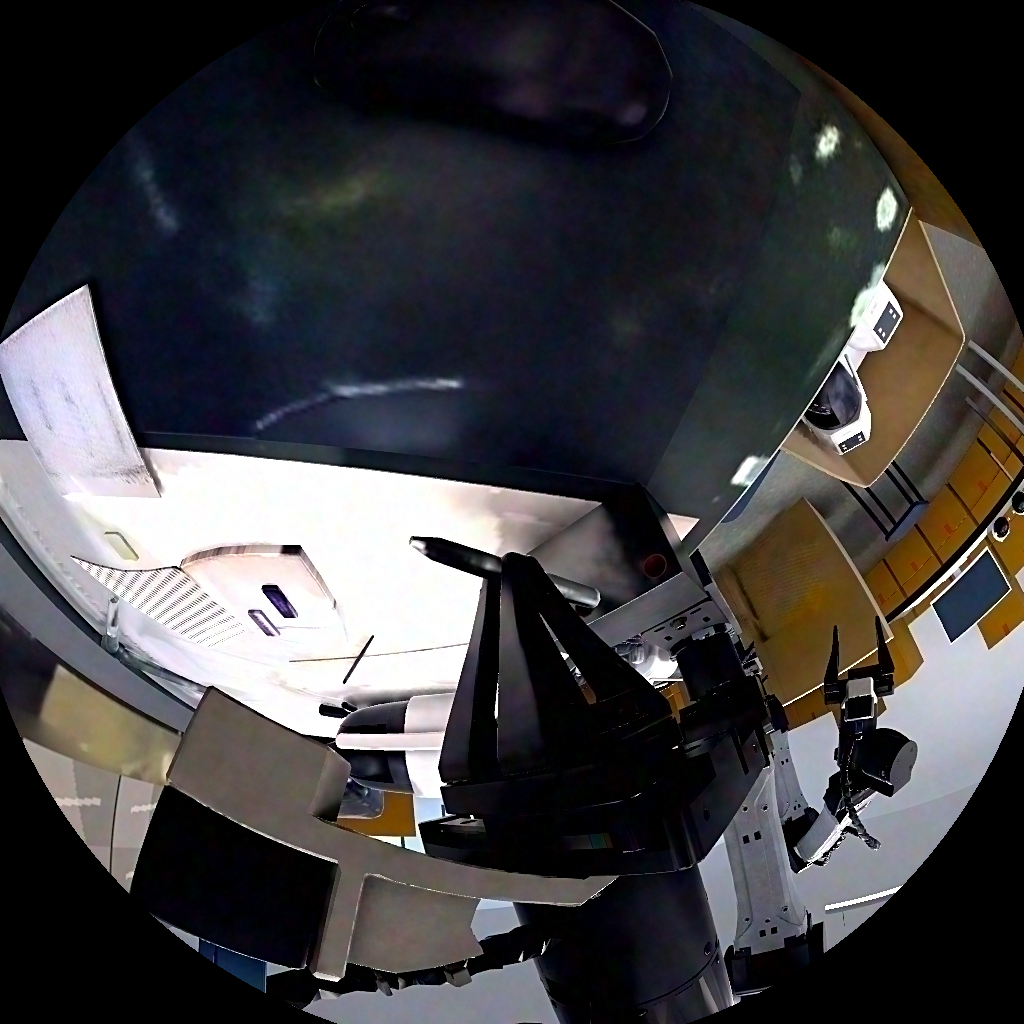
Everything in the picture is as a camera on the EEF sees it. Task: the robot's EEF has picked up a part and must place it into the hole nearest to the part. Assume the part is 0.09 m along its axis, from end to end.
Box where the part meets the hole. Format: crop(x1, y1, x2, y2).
crop(530, 540, 630, 640)
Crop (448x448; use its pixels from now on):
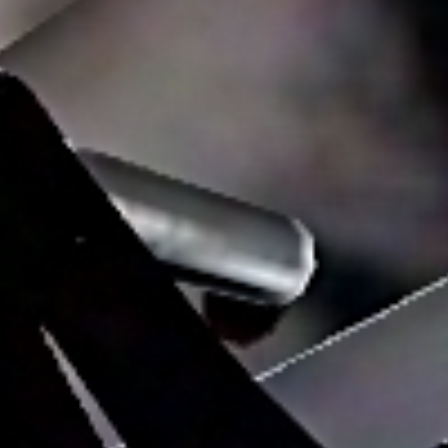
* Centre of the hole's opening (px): [245, 295]
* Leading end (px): [278, 262]
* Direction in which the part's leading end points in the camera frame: [0.76, 0.34, 0.55]
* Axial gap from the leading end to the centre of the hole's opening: 5.3 mm
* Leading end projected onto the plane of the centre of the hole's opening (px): [304, 275]

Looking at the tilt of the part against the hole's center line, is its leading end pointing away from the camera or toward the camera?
Toward

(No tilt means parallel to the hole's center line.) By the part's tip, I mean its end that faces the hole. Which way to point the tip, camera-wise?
Away from the camera.

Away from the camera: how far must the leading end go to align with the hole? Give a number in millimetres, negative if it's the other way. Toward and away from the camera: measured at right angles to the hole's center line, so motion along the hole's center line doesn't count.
5.8

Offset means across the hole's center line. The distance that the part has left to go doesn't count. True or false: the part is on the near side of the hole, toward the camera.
True

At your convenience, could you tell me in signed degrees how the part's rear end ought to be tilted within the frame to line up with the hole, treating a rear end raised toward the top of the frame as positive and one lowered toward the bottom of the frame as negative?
+7°

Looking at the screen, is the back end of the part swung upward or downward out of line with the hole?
downward

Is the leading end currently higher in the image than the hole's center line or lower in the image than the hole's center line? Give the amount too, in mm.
Higher, 4.6 mm

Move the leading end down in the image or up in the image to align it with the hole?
Down
